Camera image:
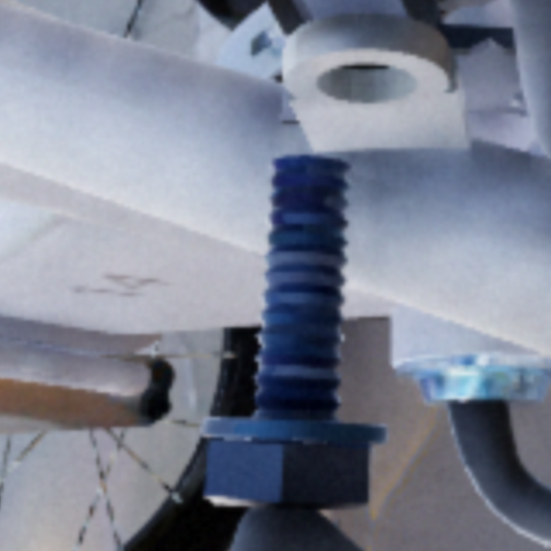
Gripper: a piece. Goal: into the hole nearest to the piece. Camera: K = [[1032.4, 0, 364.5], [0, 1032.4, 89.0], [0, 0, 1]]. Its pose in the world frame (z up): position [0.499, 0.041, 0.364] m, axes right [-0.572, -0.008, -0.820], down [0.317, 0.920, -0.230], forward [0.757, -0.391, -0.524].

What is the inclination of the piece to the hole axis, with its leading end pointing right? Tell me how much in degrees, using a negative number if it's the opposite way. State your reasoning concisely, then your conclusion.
Leading end at (311, 166)
20 mm back along its center line: (292, 470)
If it were straight, that would be at (297, 470)
The difference has a component of 5.1 px left
At about 15.91 px/mm, that's 5.1 / 15.91 = 0.3 mm
Its tail end leans asin(0.3 / 20) = 1° that way, so its leading end points right
Final answer: 1

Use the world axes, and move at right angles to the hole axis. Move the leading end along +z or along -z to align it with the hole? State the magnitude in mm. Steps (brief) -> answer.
Move right ≈ 3.7 mm, along [-0.54, 0.01, -0.84]
Move farther from the camera ≈ -0.1 mm, along [0.84, 0.01, -0.54]
z: 3.7 × -0.84 + -0.1 × -0.54 = -3.1 mm
Final answer: -z, 3.1 mm

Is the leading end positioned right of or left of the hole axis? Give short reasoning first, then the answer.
Leading end at (311, 166), hole at (366, 84)
Gap along the axis ≈ 6.3 mm
Pushed straight in, it lands at (315, 83)
Its miss has a component of 51.5 px left
Scale that way ≈ 13.82 px/mm
Offset = 51.5 / 13.82 = 3.7 mm
Final answer: left

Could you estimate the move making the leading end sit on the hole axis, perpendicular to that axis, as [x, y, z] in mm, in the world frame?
[-2.1, 0.1, -3.1]

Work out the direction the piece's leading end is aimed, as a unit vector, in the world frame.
[-0.08, -1.00, 0.01]

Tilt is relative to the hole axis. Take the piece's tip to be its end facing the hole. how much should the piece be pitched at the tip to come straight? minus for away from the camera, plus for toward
-5°

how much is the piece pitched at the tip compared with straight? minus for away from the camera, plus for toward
+5°
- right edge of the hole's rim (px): (416, 86)
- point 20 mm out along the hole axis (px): (359, 367)
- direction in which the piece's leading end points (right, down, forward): [0.04, -0.95, 0.32]
